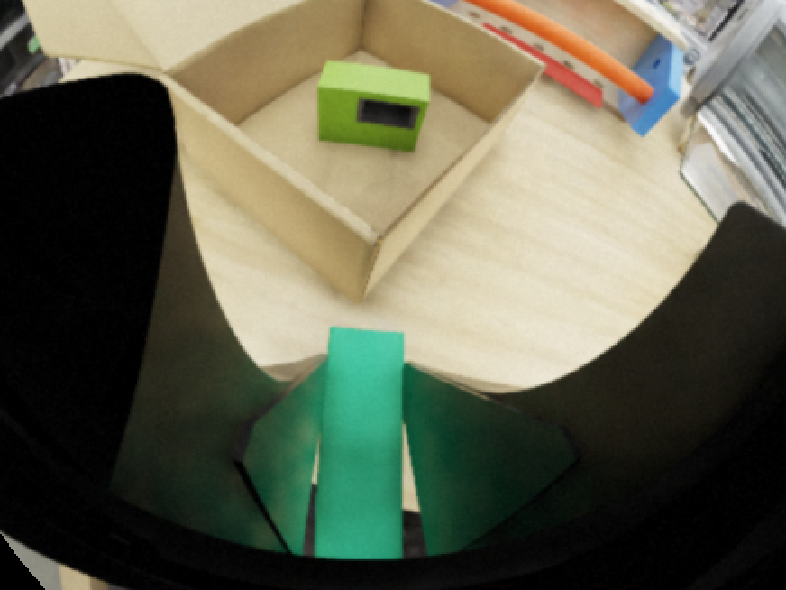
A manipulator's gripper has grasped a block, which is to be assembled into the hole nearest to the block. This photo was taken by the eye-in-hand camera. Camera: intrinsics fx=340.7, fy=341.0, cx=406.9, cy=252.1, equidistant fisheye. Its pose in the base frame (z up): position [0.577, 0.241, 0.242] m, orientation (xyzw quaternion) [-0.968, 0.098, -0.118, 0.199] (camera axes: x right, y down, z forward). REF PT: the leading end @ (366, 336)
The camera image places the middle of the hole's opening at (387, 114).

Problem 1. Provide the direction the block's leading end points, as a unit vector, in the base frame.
[0.28, 0.94, -0.18]
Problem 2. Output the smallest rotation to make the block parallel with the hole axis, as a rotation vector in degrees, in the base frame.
[10, -3, 0]
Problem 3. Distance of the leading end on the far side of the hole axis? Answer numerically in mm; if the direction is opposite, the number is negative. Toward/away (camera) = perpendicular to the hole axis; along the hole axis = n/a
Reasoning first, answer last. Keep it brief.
Leading end at (366, 336), hole at (387, 114)
Gap along the axis ≈ 124.0 mm
Pushed straight in, it lands at (386, 113)
Its miss has a component of 0.3 px towards the camera
Scale that way ≈ 1.26 px/mm
Offset = 0.3 / 1.26 = 0.2 mm
=> -0.2
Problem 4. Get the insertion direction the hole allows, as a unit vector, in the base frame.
[0.28, 0.96, 0.00]
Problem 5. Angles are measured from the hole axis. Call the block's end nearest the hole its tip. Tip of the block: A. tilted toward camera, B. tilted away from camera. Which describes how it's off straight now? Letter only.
B
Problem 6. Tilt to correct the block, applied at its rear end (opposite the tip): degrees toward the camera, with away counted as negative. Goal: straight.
-10°
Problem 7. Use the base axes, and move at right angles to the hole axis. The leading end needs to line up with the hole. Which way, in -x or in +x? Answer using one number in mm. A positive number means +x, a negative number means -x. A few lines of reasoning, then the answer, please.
Move right ≈ 0.3 mm, along [0.96, -0.28, 0.06]
Move away from the camera ≈ 0.2 mm, along [0.06, -0.02, -1.00]
x: 0.3 × 0.96 + 0.2 × 0.06 = 0.3 mm
=> 0.3
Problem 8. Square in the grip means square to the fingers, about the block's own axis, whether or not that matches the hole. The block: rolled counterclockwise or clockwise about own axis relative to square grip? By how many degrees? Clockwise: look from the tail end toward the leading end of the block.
Counterclockwise, 2°
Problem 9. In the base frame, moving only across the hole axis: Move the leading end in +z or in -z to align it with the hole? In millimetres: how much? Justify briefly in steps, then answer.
Move right ≈ 0.3 mm, along [0.96, -0.28, 0.06]
Move away from the camera ≈ 0.2 mm, along [0.06, -0.02, -1.00]
z: 0.3 × 0.06 + 0.2 × -1.0 = -0.2 mm
=> -z, 0.2 mm
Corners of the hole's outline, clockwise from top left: (363, 100), (415, 108), (409, 127), (360, 120)
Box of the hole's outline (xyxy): [360, 100, 415, 127]
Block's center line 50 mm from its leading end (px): (359, 463)
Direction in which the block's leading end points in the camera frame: [0.01, -0.82, 0.58]
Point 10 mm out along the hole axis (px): (385, 125)
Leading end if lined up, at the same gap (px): (366, 336)
